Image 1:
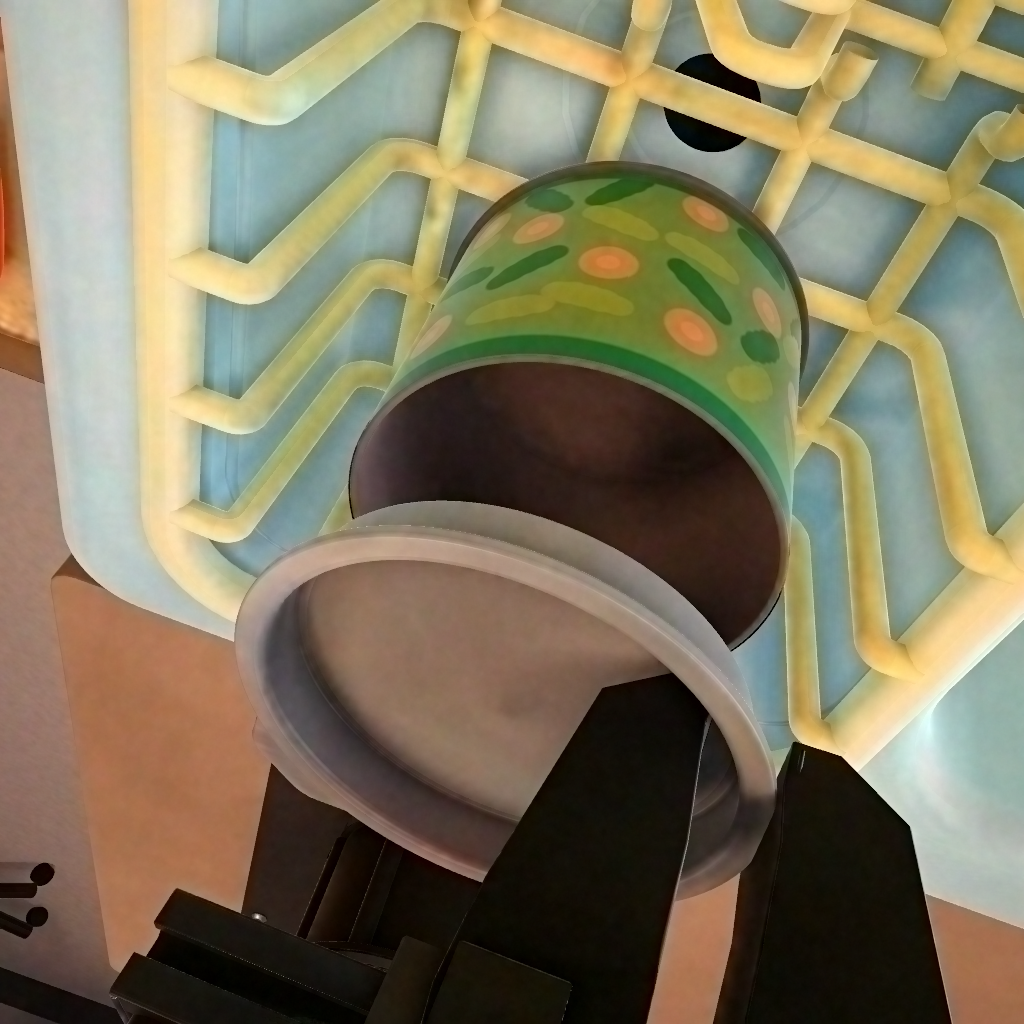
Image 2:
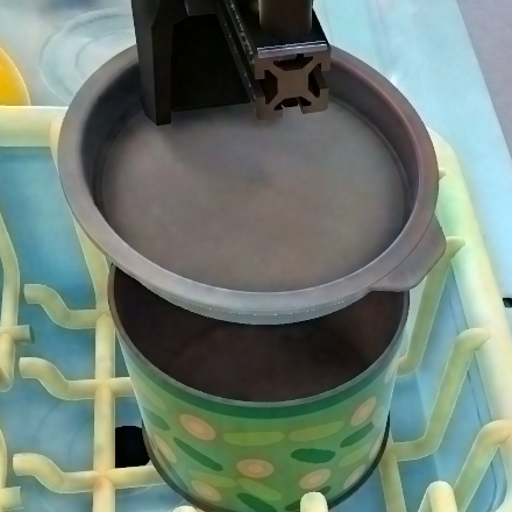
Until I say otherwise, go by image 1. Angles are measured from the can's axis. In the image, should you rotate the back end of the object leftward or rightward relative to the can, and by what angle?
Rightward, 5°
